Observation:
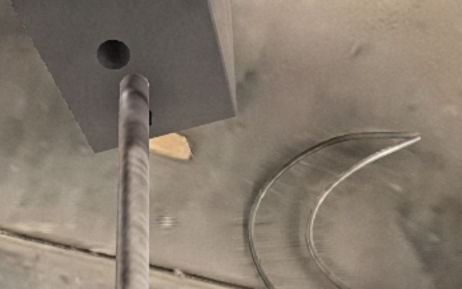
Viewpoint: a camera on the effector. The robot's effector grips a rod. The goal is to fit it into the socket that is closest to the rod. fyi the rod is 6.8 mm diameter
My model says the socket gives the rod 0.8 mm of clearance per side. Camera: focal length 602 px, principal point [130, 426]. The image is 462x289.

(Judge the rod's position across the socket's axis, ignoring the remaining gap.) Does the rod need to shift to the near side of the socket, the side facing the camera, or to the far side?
far

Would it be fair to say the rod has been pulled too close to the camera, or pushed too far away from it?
pulled

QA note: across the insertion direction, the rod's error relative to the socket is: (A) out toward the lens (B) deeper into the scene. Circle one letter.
A

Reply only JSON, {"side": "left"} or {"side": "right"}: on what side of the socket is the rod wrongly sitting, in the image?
{"side": "right"}
